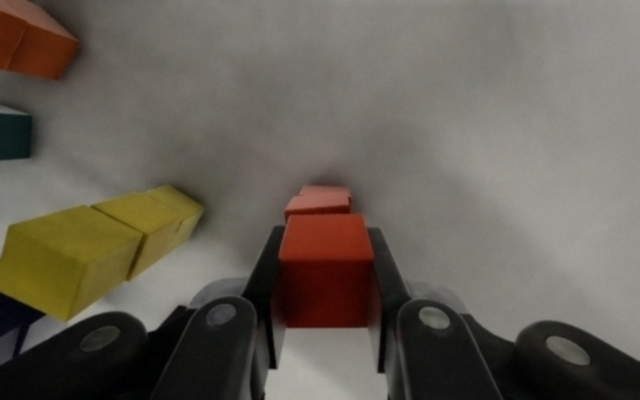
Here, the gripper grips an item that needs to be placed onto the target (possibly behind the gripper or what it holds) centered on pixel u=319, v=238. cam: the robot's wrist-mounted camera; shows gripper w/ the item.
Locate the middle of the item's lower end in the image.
(326, 244)

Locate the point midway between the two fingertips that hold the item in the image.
(326, 249)

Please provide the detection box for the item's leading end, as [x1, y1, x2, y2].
[289, 212, 362, 273]

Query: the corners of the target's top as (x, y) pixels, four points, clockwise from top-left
(283, 210), (350, 204), (355, 266), (291, 270)

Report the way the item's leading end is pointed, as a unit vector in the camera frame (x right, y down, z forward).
[0.03, -0.41, 0.91]

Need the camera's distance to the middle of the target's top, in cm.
10.4 cm

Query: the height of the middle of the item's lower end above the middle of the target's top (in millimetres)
7.1

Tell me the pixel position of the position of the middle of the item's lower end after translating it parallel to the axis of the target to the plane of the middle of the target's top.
(327, 237)

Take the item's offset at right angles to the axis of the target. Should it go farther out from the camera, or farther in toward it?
Farther out from the camera, 0.9 mm.

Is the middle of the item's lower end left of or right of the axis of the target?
Right

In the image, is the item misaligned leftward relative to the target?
No

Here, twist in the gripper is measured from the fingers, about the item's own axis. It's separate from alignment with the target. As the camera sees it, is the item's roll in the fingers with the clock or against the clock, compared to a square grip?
against the clock

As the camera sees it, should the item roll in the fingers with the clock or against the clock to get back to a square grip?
with the clock

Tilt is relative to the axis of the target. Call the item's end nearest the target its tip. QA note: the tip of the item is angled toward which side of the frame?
Left

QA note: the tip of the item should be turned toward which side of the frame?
Right

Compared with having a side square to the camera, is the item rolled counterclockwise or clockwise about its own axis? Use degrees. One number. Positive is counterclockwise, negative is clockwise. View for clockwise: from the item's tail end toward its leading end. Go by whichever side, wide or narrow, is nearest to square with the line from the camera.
2

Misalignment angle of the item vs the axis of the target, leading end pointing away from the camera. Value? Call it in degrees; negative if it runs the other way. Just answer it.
-10

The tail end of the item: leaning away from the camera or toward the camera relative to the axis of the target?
Away

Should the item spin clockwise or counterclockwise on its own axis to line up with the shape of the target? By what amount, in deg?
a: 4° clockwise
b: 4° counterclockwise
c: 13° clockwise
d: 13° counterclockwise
b
